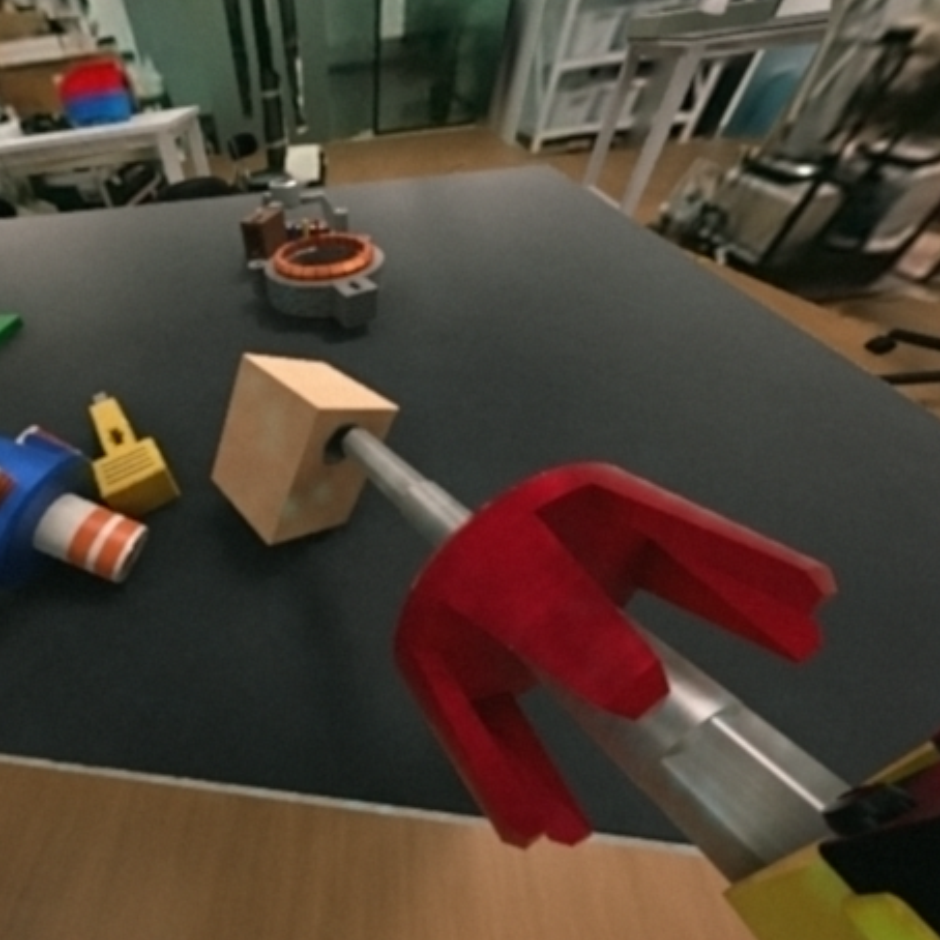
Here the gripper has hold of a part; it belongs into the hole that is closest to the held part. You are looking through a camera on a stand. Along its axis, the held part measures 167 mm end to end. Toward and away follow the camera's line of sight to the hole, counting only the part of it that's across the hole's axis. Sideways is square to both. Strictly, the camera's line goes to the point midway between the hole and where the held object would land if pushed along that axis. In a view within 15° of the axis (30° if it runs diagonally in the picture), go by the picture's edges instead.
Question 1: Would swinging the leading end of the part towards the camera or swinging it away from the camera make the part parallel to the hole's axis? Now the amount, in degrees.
20° towards

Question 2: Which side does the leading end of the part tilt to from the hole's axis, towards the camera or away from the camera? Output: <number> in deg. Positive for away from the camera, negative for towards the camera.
20
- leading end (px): (354,441)
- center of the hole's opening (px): (340,444)
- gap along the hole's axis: 4 mm
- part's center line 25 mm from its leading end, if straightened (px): (410,481)
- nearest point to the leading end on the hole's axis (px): (349,450)
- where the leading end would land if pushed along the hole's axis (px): (346,435)
